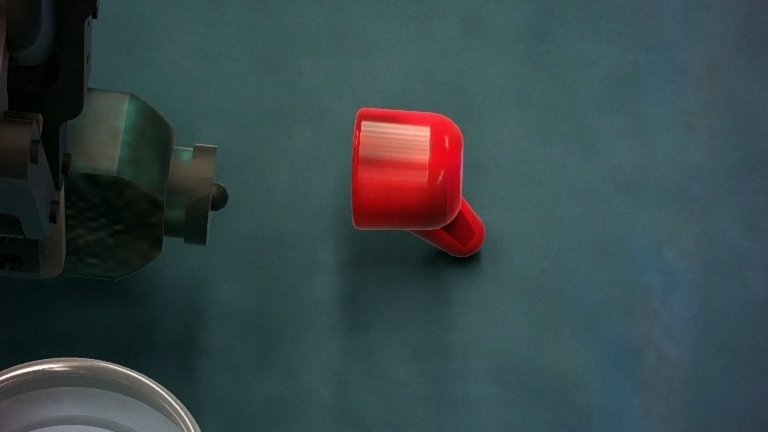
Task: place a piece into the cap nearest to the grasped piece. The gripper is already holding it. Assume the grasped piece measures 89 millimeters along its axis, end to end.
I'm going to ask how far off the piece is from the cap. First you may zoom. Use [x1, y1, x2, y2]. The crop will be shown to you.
[0, 12, 420, 432]
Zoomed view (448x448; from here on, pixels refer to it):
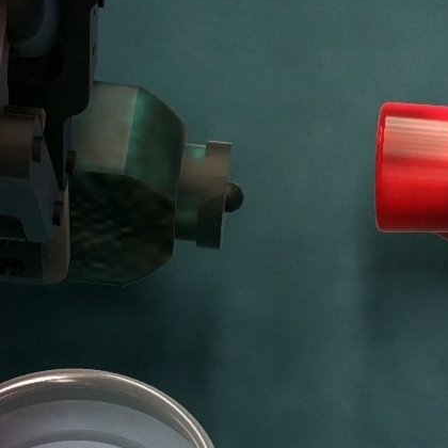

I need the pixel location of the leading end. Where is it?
[244, 199]

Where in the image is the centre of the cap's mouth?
[379, 167]

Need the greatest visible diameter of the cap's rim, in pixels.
112 px

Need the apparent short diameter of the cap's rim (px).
8 px

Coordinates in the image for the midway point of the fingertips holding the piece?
[29, 184]

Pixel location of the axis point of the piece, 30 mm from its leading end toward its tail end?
[105, 184]

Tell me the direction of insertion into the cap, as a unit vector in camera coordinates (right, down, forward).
[1.00, 0.04, -0.06]

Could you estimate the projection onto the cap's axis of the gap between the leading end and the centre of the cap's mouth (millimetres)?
28 mm

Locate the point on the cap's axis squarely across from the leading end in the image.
[253, 162]

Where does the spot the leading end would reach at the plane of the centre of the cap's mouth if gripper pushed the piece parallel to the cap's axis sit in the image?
[372, 204]

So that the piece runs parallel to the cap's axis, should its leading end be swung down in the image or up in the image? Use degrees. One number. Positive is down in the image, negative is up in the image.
-4

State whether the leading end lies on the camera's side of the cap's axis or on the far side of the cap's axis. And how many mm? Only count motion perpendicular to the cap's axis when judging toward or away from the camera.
Hard to tell from this view: somewhere between 21 mm to the camera's side and 6 mm to the camera's side. A closer look or another angle would help.

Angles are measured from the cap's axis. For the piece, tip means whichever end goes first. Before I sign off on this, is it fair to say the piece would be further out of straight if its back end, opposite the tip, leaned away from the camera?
No

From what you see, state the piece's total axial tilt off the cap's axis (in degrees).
6 degrees
